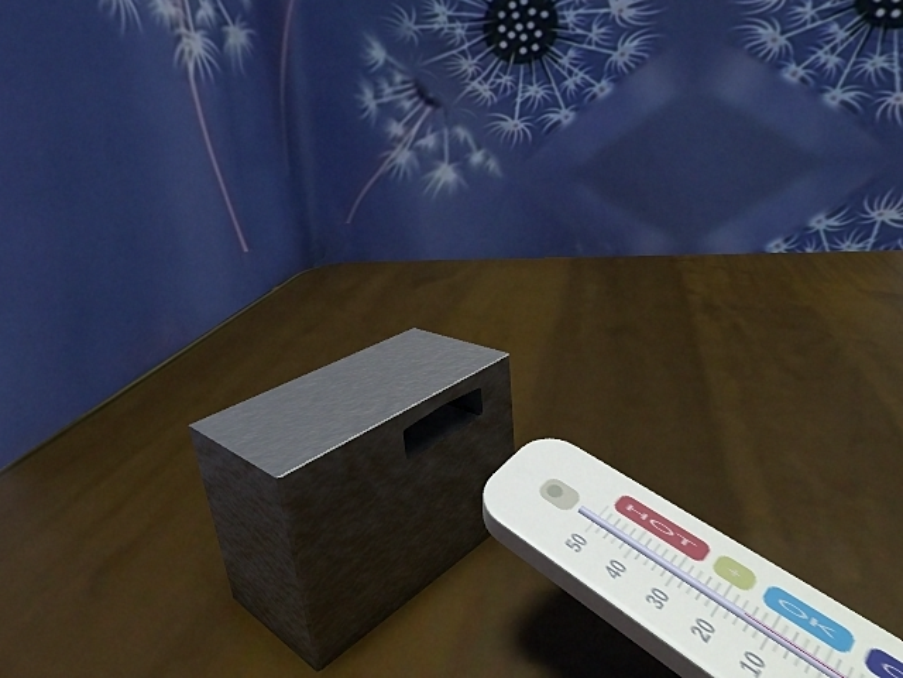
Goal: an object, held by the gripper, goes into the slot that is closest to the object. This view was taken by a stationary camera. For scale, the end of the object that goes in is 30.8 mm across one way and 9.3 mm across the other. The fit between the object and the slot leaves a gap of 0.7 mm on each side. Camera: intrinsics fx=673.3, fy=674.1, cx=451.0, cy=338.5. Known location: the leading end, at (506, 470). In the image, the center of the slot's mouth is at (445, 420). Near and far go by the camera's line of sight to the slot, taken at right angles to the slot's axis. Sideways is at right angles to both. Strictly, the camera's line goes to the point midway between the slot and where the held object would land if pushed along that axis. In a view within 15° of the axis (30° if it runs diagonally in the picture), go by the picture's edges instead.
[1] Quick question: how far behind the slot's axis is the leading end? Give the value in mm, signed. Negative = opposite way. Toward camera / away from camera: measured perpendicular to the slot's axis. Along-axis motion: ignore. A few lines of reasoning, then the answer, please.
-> Leading end at (506, 470), slot at (445, 420)
Gap along the axis ≈ 28.8 mm
Pushed straight in, it lands at (426, 437)
Its miss has a component of 11.1 px toward the viewer
Scale that way ≈ 2.27 px/mm
Offset = 11.1 / 2.27 = 4.9 mm
=> -4.9
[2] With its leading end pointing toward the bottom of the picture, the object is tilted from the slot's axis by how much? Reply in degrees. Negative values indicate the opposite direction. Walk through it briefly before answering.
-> Leading end at (506, 470)
50 mm back along its center line: (689, 592)
If it were straight, that would be at (696, 550)
The difference has a component of 43.4 px toward the bottom of the picture
At about 4.89 px/mm, that's 43.4 / 4.89 = 8.9 mm
Its tail end leans asin(8.9 / 50) = 10° that way, so its leading end points toward the top of the picture
=> -10
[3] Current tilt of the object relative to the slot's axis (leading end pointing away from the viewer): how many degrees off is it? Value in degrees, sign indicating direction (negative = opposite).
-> -10
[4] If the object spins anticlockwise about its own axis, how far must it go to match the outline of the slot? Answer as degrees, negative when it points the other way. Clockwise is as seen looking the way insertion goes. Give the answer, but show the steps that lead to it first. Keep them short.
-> Across its leading end, its midline runs from (478, 496) to (531, 446)
Matched to the slot, that would run from (479, 490) to (530, 452)
So it's rolled about 11° anticlockwise
=> -11
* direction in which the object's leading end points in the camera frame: [-0.74, -0.41, 0.54]
